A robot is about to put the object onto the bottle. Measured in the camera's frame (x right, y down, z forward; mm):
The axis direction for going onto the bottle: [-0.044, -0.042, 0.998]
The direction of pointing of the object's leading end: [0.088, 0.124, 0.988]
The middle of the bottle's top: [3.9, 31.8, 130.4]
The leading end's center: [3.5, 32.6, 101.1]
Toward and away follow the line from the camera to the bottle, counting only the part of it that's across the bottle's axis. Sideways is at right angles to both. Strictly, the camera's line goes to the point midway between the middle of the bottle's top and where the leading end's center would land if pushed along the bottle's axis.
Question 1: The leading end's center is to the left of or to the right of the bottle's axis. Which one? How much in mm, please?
Left, 1.5 mm

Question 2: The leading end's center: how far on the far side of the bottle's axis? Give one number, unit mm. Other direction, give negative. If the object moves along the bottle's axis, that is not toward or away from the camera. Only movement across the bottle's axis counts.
-0.8

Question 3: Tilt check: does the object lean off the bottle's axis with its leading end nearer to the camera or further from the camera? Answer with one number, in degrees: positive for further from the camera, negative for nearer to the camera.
+11

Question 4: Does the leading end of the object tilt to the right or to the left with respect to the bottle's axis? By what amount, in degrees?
Right, 5°
